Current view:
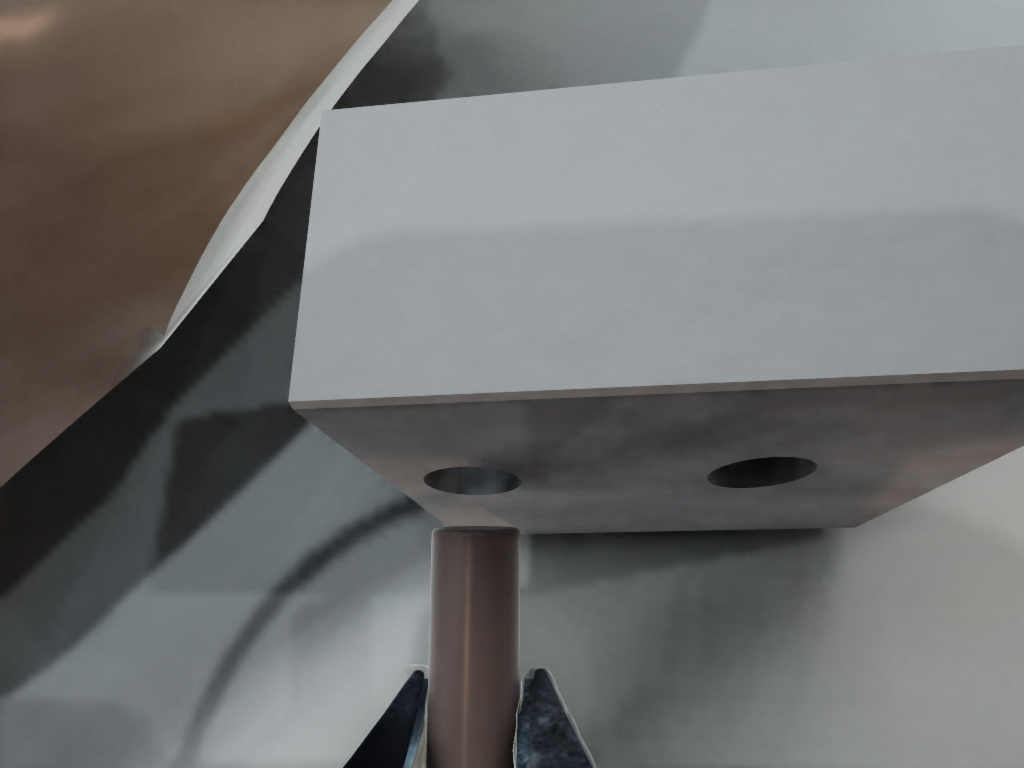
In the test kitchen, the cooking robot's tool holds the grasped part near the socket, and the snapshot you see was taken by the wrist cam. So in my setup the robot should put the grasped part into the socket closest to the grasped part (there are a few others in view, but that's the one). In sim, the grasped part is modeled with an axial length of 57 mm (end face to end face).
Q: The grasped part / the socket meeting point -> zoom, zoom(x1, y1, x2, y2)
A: zoom(220, 228, 760, 768)
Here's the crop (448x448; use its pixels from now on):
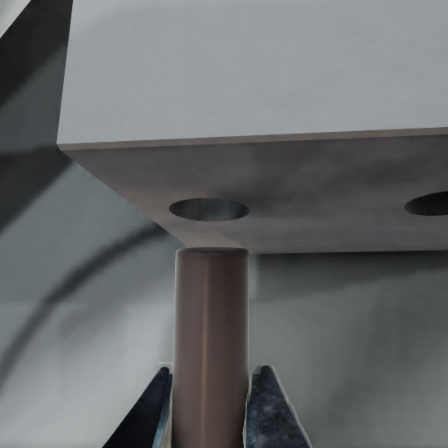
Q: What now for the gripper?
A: Tilt the grasped part's rear end 11 degrees toward the viewer, pivoting on its leading end. Move the grasped part 2.1 mm away from the viewer. Then slide it straight in.
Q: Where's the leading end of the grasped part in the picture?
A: [212, 248]
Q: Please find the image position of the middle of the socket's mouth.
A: [209, 210]
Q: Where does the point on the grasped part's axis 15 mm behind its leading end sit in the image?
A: [211, 343]
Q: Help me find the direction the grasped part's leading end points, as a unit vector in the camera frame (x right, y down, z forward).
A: [0.00, -0.99, 0.16]
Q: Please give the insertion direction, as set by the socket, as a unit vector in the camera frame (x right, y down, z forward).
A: [0.00, -0.94, 0.35]
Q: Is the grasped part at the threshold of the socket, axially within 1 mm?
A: No
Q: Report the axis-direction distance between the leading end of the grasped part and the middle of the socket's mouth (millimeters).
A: 6.8
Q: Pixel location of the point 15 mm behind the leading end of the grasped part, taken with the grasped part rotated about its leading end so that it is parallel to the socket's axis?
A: [211, 345]
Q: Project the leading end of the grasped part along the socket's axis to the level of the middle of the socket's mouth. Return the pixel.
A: [213, 208]
